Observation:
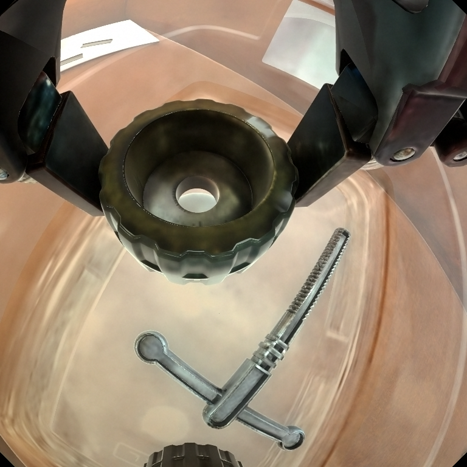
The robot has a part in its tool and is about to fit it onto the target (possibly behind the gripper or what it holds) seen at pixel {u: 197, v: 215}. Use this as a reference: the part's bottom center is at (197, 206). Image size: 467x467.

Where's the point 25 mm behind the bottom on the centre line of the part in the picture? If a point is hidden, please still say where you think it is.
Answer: (199, 165)
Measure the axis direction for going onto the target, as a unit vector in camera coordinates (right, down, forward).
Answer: [-0.16, 0.35, 0.92]
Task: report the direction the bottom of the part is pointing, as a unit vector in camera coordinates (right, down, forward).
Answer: [-0.17, 0.36, 0.92]
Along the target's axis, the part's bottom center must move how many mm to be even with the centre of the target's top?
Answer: 4.3 mm
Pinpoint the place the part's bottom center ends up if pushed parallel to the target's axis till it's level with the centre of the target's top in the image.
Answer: (196, 211)
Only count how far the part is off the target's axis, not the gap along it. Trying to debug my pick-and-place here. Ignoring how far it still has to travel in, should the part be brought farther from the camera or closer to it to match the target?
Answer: Closer
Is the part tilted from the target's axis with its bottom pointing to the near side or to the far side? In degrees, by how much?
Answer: 0 deg
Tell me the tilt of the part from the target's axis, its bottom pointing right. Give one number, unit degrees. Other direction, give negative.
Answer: -1
